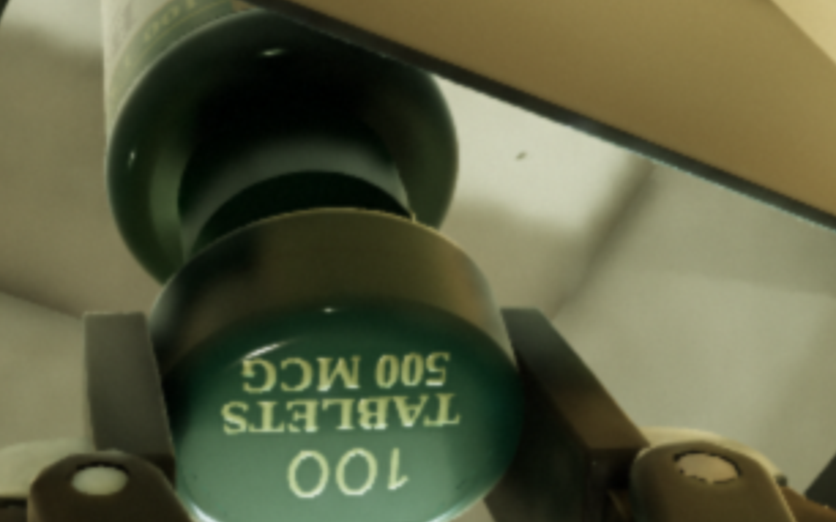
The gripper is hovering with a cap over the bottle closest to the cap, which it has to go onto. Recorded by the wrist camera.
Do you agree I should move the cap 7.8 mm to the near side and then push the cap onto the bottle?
Not yet. That move goes the wrong way. Swing the cap's tail end 3° right and 9° to the near side, pivoting on its leading end. Move the cap 7.8 mm to the far side. Then push it straight on.
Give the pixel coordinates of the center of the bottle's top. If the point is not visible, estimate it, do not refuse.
(305, 274)
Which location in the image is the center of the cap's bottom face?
(320, 337)
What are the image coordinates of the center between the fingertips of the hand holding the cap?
(306, 384)
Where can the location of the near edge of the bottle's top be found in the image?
(281, 172)
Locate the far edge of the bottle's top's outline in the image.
(328, 368)
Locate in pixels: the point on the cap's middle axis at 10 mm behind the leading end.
(331, 406)
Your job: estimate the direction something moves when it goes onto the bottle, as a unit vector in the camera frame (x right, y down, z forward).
[-0.04, -0.47, 0.88]
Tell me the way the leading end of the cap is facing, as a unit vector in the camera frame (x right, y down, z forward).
[-0.02, -0.61, 0.79]
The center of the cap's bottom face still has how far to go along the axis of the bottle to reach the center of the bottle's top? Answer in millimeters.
23.4 mm
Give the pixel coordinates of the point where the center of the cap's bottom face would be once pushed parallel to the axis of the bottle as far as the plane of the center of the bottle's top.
(293, 224)
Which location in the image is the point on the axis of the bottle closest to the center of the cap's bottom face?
(333, 390)
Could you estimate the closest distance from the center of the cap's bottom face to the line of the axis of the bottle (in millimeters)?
7.8 mm
